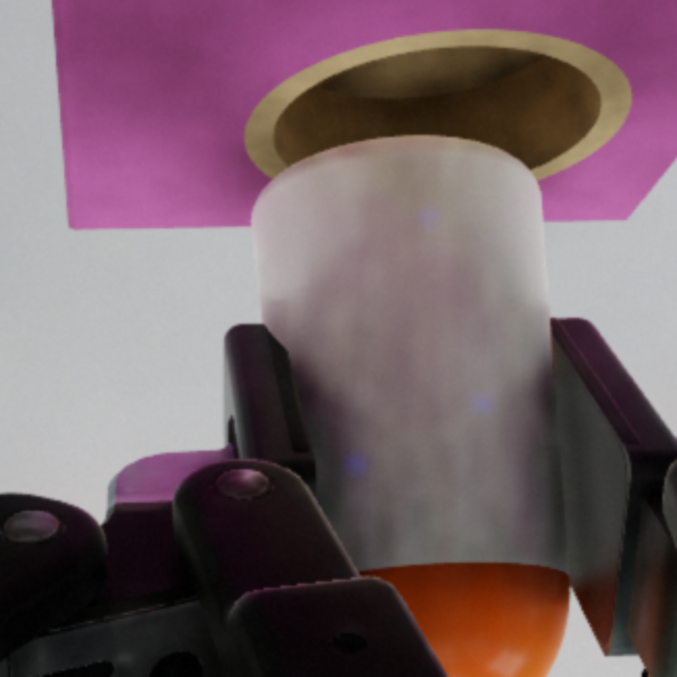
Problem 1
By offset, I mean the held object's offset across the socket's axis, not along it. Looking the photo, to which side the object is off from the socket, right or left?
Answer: Left
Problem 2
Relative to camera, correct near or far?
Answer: Near
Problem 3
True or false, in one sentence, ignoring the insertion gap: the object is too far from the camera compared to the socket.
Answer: True, it is too far from the camera.
